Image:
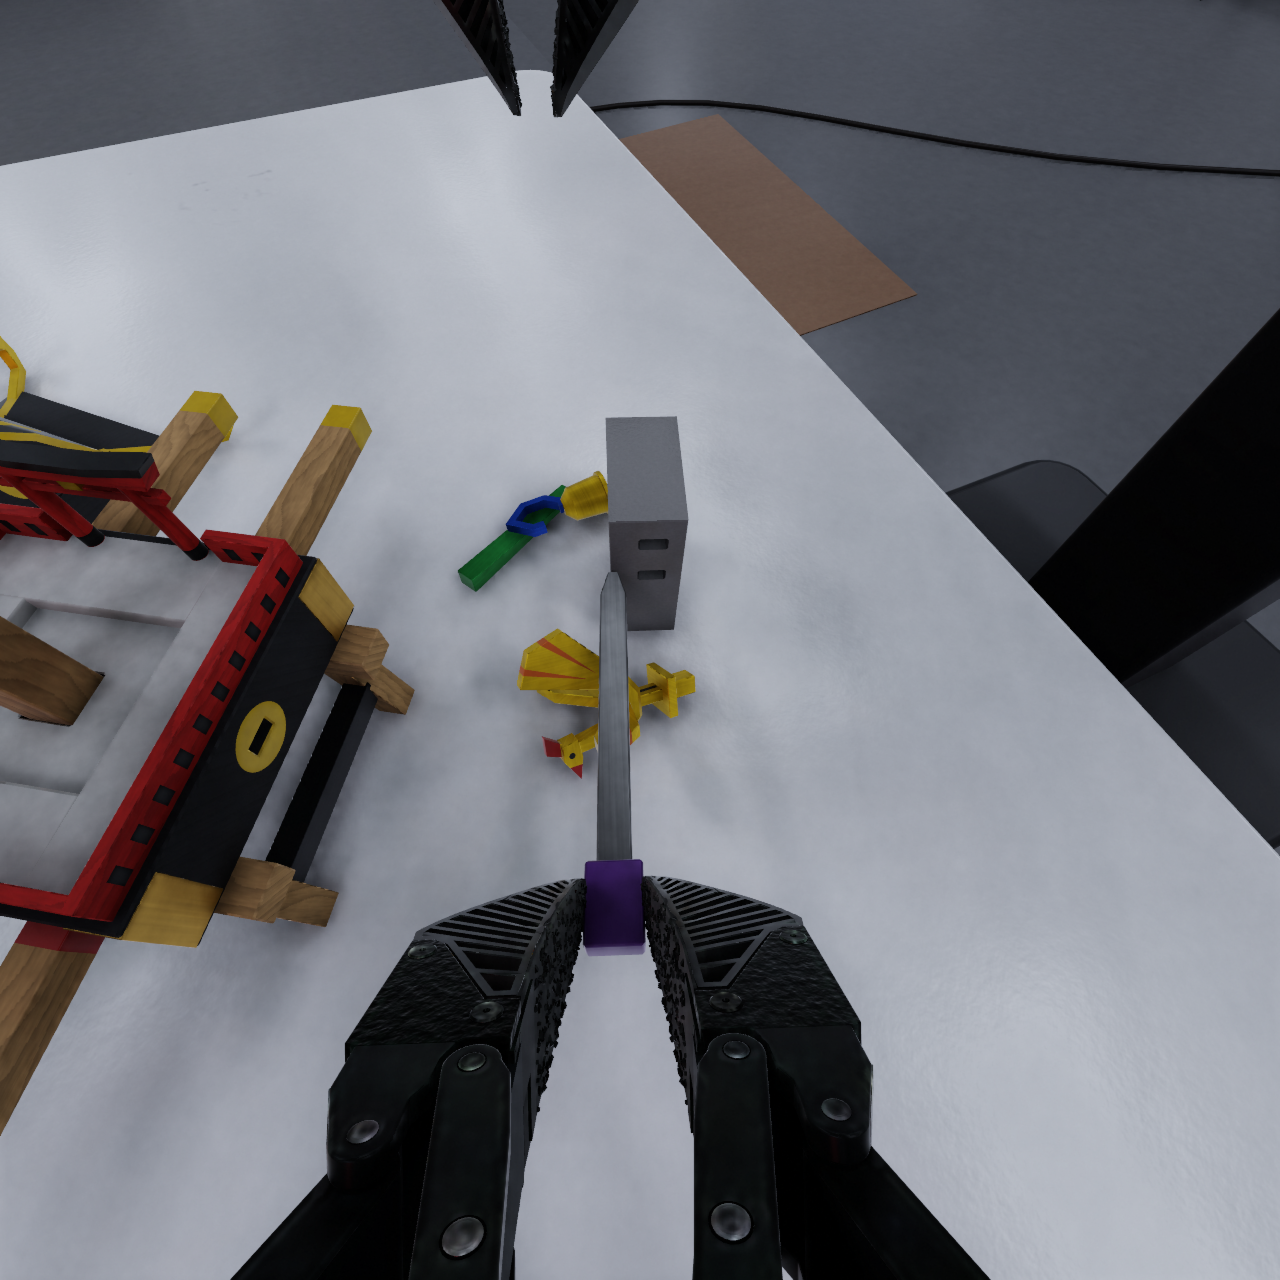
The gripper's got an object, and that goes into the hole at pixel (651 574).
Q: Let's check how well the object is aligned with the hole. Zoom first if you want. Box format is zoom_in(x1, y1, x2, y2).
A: zoom_in(530, 490, 720, 680)
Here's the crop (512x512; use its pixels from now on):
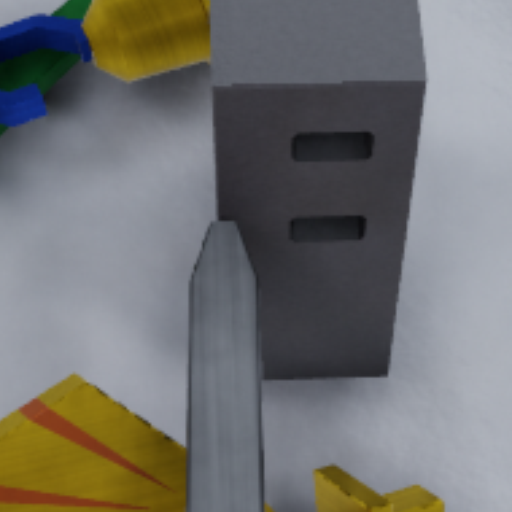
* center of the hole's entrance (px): (327, 229)
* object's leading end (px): (224, 229)
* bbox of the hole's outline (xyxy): [289, 215, 366, 242]
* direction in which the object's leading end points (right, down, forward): [-0.03, -0.78, 0.63]
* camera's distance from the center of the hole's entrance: 25.0 cm
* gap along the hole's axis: 1.2 mm
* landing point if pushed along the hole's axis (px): (224, 223)
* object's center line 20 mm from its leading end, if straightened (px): (228, 345)

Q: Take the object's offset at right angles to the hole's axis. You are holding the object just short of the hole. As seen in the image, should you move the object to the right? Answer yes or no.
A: Yes

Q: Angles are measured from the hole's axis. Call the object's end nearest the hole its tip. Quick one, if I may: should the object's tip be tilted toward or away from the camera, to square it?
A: Toward

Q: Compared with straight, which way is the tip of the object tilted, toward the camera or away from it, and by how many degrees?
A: Away from the camera, 9°

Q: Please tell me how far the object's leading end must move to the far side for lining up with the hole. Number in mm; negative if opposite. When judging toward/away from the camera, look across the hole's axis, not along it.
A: 2.8

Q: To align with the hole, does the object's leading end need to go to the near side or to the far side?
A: far side
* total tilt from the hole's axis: 9°
